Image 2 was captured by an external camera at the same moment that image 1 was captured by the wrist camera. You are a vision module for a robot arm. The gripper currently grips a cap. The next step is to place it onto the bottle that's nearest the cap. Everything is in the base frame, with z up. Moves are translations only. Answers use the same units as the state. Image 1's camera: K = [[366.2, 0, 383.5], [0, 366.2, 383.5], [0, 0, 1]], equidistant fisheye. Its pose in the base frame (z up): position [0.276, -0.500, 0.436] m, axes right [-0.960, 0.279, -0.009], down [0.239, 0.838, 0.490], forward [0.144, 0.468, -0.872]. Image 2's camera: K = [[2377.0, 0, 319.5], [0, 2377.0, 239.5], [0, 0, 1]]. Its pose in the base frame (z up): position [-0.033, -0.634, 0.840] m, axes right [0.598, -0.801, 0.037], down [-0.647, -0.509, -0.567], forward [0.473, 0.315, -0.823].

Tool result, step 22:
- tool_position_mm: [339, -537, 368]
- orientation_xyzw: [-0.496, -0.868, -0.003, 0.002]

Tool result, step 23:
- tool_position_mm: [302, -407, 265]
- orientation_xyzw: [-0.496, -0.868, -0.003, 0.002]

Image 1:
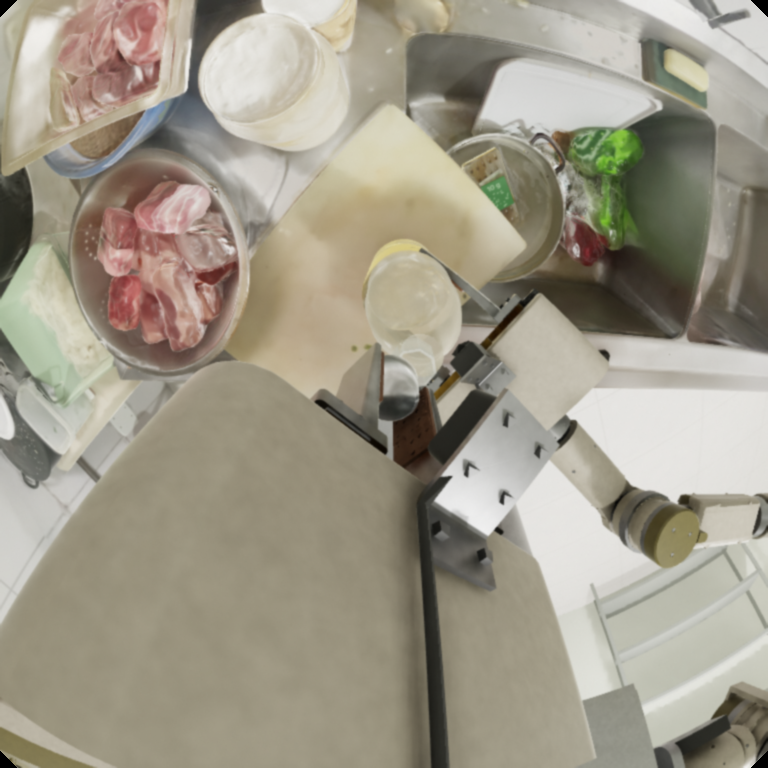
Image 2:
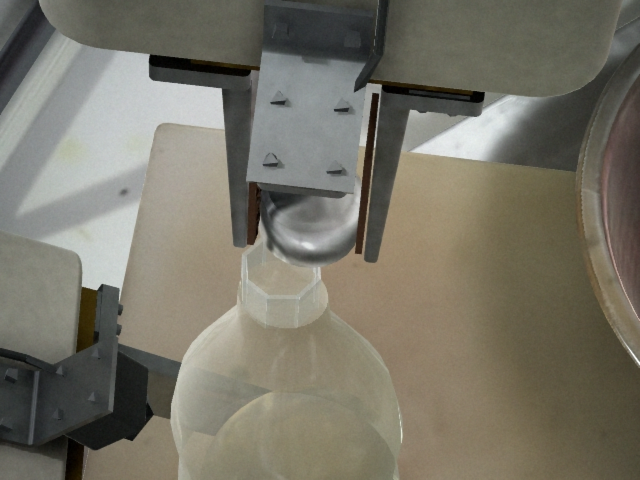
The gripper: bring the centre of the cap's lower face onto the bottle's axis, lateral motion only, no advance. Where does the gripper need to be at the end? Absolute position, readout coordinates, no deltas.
[288, -408, 265]

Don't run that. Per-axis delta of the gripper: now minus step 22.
[-37, 130, -103]
